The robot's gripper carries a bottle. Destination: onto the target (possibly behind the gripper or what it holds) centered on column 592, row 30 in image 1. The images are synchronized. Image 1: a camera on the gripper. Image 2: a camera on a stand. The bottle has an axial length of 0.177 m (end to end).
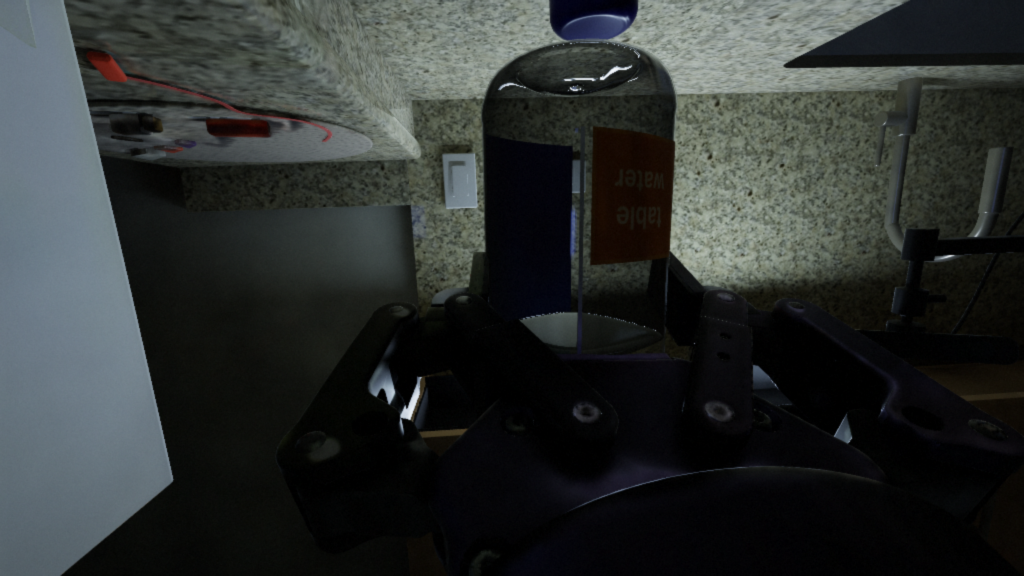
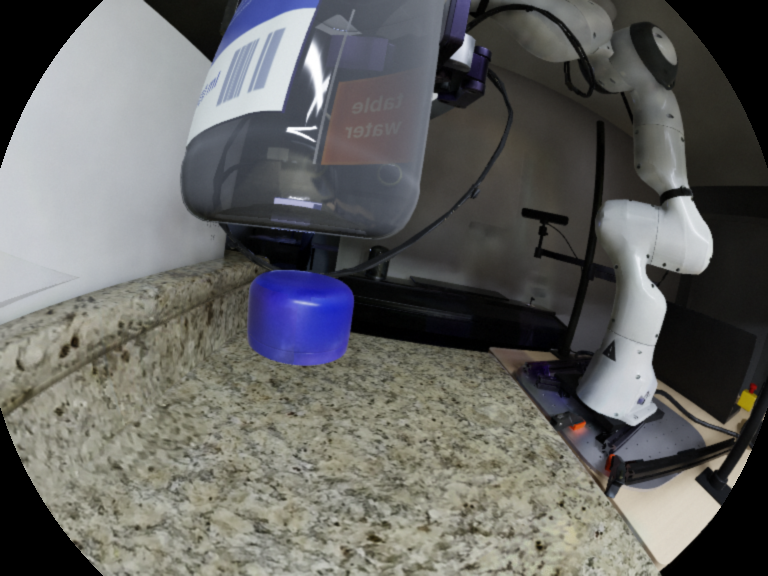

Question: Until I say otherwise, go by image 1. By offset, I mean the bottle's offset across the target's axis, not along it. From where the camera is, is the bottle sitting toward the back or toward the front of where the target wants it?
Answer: front
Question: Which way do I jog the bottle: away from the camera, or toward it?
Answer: away
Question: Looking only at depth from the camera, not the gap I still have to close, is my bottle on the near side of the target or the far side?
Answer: It's on the near side.
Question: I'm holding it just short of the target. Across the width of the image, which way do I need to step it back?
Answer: To the right.
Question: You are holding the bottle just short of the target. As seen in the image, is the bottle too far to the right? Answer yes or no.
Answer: No
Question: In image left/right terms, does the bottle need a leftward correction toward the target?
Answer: No
